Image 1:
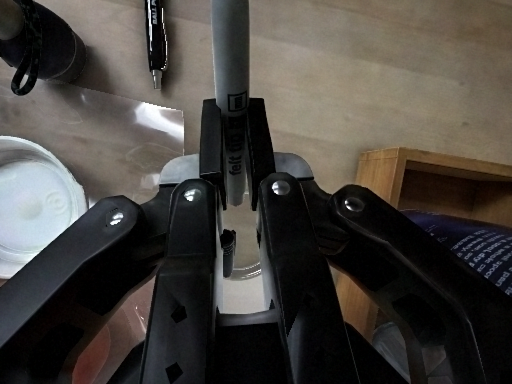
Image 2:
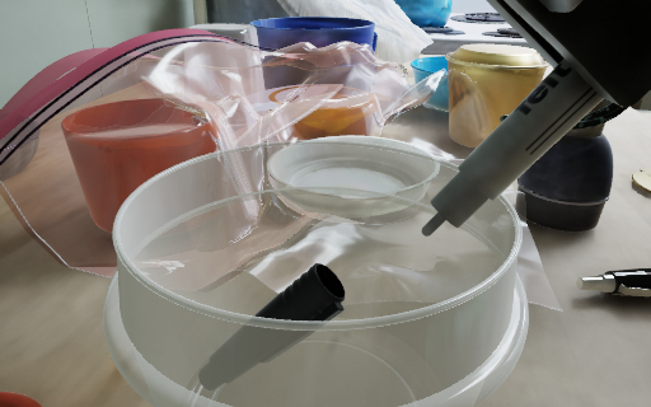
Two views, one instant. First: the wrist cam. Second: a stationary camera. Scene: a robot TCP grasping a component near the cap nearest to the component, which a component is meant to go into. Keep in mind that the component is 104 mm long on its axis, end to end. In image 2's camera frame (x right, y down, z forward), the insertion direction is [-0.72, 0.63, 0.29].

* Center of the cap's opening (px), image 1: (224,236)
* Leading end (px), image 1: (235,205)
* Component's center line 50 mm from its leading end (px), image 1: (234,139)
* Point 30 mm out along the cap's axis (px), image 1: (222,206)
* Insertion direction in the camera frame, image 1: [-0.05, 0.67, 0.74]
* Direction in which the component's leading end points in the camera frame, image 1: [-0.04, 0.58, 0.81]
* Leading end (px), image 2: (422,234)
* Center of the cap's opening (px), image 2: (330,281)
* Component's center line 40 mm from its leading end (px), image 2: (555,105)
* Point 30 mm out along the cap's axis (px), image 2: (417,211)
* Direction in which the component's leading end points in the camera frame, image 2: [-0.64, 0.70, 0.32]
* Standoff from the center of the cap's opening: 28.4 mm
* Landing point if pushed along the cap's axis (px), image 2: (336,302)
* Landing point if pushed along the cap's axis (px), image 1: (236,234)
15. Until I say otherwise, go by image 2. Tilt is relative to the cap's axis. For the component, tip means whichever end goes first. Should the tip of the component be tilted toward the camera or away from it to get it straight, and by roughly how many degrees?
Toward the camera, 3°
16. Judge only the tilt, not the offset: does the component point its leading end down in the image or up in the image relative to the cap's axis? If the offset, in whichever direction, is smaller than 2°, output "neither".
Down
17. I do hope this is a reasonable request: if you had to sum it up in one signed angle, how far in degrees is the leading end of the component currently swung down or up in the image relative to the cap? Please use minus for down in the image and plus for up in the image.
-6°
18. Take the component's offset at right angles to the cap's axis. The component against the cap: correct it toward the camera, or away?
away
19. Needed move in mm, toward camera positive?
-5.7 mm
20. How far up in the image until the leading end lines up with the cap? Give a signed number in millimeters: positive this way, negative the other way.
5.3
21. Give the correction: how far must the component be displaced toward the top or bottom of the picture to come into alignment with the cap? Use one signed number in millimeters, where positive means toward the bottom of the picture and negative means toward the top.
-5.3 mm
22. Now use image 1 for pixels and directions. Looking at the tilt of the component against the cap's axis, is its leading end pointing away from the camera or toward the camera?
Away
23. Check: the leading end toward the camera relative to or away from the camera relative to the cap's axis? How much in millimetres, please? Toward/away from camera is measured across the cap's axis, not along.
Away, 1.4 mm
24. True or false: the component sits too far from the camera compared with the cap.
True
